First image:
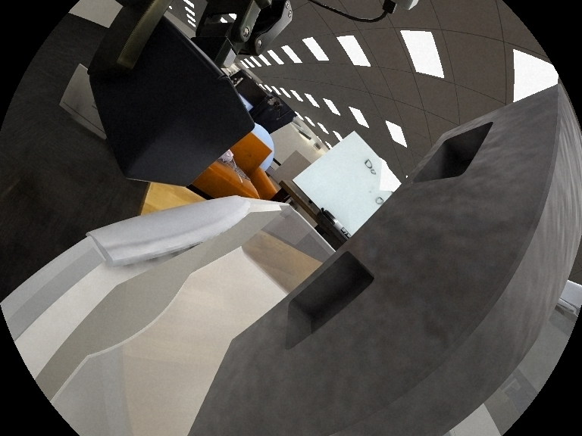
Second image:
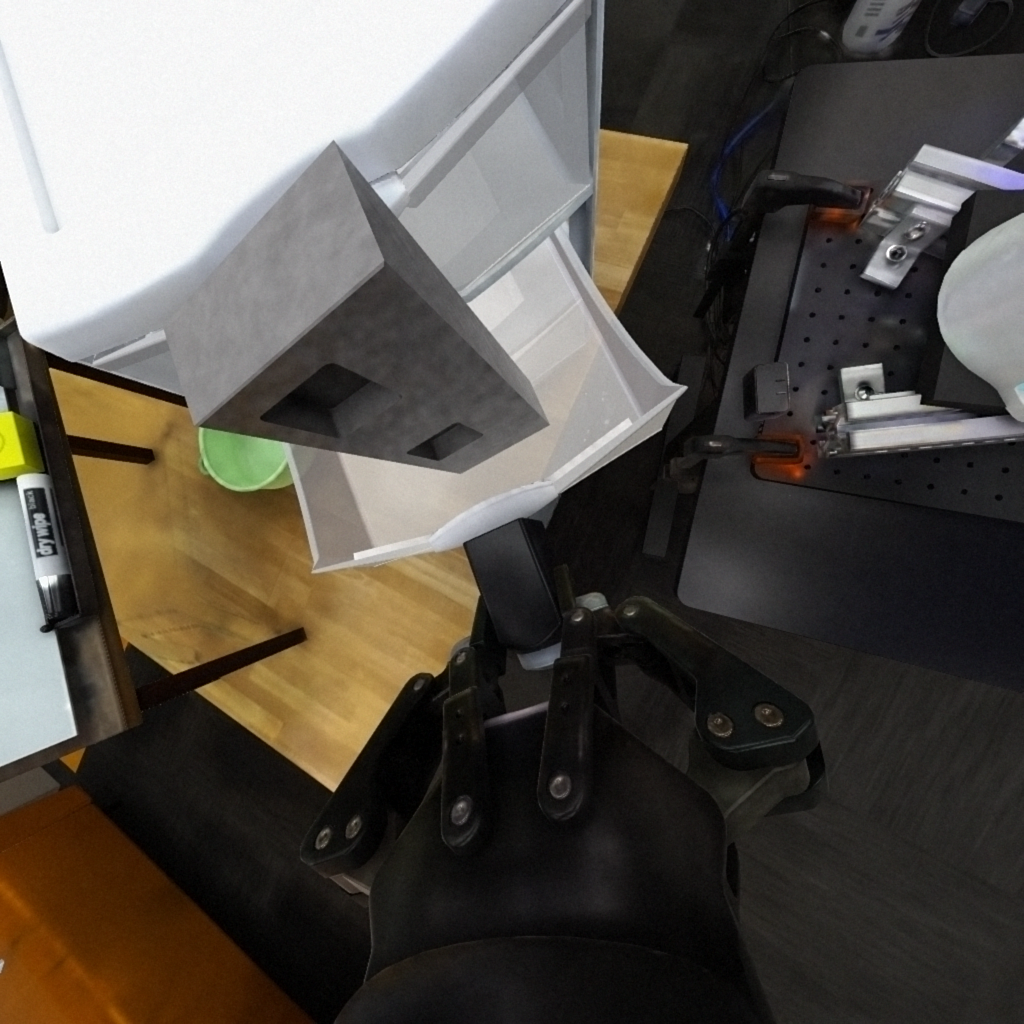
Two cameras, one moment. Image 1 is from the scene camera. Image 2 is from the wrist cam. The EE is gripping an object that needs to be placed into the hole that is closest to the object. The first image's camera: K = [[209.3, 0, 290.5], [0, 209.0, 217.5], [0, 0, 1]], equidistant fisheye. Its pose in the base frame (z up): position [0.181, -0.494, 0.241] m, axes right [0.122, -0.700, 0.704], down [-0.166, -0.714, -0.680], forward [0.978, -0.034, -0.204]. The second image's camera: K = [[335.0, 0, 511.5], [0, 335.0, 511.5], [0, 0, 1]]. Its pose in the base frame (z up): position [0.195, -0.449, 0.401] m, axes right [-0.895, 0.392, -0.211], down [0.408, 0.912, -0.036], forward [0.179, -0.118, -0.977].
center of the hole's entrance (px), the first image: [322, 294]
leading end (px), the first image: [199, 145]
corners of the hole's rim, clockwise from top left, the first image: [288, 302], [347, 249], [377, 277], [284, 352]
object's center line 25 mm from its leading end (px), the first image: [166, 97]
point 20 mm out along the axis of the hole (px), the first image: [283, 257]
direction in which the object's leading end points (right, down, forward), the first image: [0.62, 0.79, 0.02]
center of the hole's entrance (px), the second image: [446, 443]
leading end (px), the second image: [504, 531]
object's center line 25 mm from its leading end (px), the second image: [520, 575]
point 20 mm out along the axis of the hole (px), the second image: [459, 473]
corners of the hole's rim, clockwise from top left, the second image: [404, 453], [456, 421], [484, 434], [439, 461]
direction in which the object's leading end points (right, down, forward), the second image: [-0.34, -0.92, 0.21]
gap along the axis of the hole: 62.4 mm
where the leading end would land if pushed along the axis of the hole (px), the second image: [460, 428]
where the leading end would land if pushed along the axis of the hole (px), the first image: [348, 297]
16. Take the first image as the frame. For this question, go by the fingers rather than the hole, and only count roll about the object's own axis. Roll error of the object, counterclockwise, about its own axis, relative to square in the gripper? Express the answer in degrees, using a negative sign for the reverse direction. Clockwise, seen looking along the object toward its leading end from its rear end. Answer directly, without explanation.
8.0
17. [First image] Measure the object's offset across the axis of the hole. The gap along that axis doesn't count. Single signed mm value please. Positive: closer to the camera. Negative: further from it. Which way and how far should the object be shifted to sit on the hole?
-16.1
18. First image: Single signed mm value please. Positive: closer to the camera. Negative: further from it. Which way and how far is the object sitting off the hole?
16.1
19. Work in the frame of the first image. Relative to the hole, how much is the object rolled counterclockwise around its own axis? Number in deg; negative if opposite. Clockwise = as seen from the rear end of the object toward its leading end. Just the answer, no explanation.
0.0
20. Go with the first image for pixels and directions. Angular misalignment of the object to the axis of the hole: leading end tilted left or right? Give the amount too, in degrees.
6.3 deg left
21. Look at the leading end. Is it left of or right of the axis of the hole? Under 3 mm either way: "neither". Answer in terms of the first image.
right
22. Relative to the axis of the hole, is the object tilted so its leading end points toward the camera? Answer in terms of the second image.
no
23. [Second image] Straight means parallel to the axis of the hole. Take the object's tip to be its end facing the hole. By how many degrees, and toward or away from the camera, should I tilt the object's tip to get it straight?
5.4 degrees, toward the camera.
